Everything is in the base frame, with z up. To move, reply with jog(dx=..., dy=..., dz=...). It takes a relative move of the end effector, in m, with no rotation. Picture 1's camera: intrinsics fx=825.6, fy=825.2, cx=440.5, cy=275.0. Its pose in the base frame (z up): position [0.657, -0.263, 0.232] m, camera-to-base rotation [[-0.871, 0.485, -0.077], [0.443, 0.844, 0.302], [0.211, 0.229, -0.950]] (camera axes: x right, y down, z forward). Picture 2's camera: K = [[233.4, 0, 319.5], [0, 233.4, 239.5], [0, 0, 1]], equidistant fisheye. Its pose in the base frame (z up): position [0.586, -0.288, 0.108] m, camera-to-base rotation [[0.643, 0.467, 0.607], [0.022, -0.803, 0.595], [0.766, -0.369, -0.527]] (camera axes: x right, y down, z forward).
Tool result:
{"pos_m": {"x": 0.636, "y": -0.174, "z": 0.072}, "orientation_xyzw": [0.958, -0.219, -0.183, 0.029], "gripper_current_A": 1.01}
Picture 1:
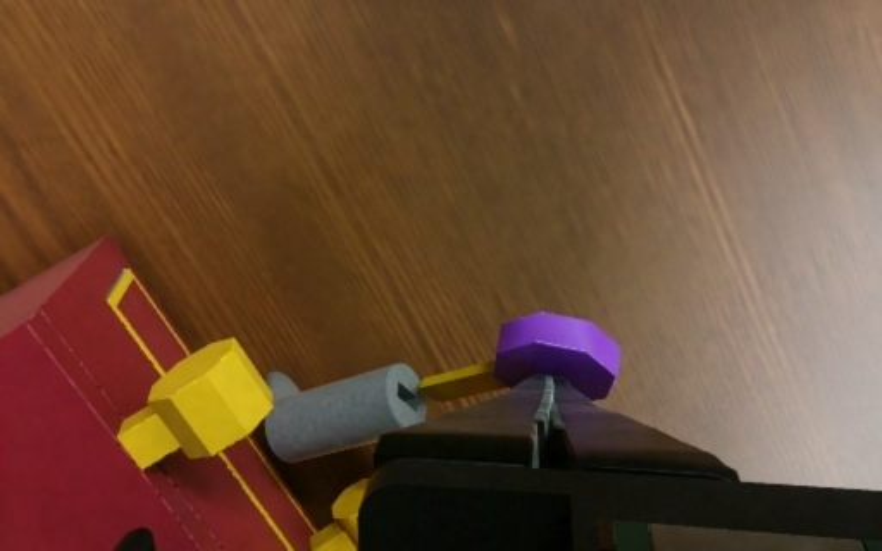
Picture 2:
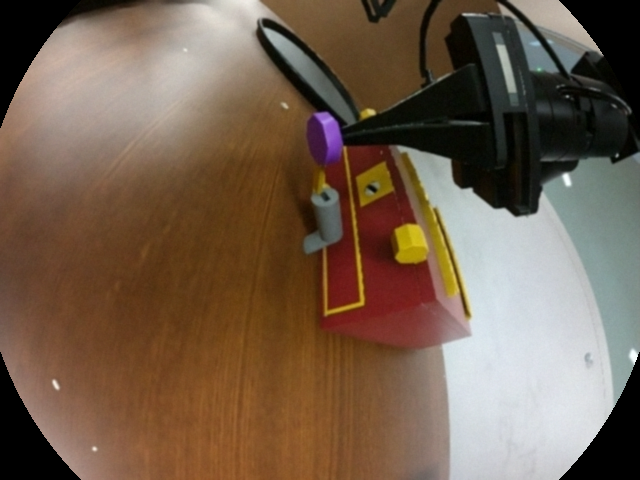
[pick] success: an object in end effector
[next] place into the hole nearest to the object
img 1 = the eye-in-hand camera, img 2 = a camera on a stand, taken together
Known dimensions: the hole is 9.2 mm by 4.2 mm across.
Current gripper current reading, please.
1.01 A

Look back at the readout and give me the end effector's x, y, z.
{"x": 0.636, "y": -0.174, "z": 0.072}

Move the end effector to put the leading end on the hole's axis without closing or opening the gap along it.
jog(dx=0.003, dy=-0.003, dz=0.004)
